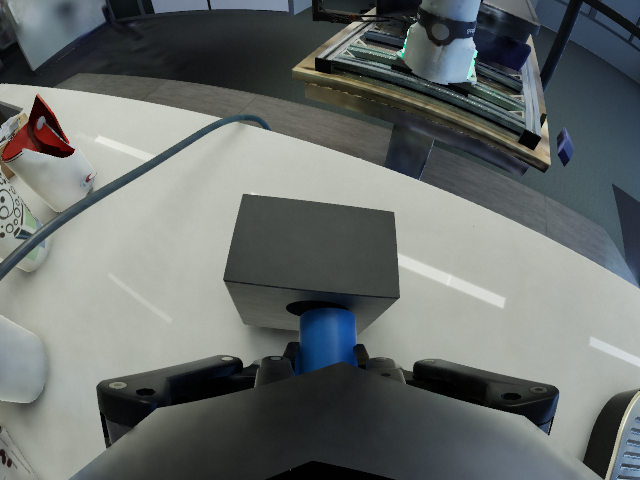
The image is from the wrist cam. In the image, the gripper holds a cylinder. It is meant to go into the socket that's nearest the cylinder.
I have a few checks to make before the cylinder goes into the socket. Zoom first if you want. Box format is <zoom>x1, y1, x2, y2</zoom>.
<zoom>270, 270, 430, 430</zoom>
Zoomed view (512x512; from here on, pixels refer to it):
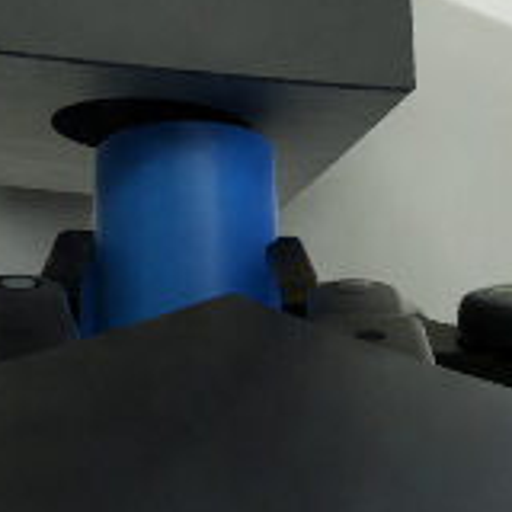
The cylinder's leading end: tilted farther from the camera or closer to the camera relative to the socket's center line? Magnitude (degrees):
Farther, 6°
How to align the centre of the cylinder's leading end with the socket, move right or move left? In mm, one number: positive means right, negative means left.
-6.2
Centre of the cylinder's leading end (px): (184, 153)
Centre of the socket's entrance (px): (150, 130)
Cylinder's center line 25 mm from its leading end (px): (185, 291)
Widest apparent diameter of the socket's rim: 201 px
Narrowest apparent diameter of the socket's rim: 58 px
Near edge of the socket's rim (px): (150, 97)
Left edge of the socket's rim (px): (49, 123)
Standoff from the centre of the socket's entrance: 4.5 mm
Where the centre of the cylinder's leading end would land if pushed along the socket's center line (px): (185, 129)
